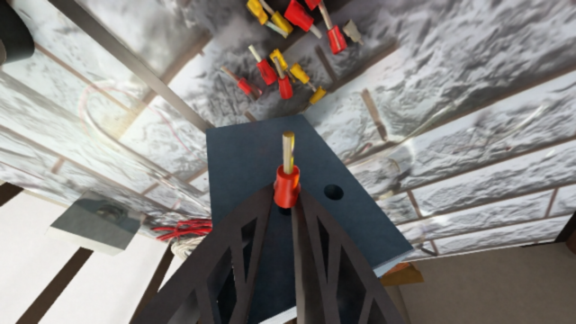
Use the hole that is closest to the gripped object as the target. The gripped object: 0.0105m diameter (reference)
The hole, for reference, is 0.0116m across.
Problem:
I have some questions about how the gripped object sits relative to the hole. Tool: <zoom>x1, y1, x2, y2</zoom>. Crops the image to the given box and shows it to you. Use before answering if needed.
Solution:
<zoom>170, 100, 360, 290</zoom>
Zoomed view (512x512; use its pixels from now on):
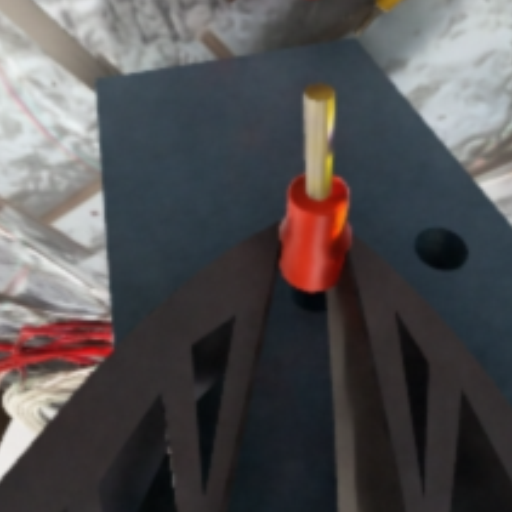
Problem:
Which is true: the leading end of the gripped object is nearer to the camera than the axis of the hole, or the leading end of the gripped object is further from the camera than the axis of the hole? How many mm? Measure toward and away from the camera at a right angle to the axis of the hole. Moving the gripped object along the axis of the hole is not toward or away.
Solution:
nearer, 9.8 mm
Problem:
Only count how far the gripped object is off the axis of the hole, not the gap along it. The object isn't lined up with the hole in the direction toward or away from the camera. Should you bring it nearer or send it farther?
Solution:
Farther
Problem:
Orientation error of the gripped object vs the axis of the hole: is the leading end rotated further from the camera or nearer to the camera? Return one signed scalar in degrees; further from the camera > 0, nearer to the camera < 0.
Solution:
0.2
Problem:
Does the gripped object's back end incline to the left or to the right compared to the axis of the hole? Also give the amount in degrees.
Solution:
right, 1.3°
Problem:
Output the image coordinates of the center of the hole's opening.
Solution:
[316, 285]
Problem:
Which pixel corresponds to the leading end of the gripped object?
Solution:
[313, 263]
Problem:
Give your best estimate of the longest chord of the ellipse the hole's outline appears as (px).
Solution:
58 px
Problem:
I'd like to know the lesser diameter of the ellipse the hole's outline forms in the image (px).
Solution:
50 px
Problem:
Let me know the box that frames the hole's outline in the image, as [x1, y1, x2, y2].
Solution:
[287, 262, 345, 311]
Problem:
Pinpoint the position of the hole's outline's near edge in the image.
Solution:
[315, 312]
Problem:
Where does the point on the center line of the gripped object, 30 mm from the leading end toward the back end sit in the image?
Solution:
[325, 110]
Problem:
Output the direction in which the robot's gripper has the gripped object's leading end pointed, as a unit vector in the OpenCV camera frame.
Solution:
[-0.05, 0.72, 0.69]
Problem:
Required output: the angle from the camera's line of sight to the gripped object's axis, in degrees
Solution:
35.0°
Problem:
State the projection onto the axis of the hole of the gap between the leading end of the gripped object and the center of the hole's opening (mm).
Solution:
21.5 mm
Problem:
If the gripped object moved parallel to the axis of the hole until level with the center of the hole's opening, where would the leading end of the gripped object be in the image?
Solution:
[310, 331]
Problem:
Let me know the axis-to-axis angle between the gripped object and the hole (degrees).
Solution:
1.3°
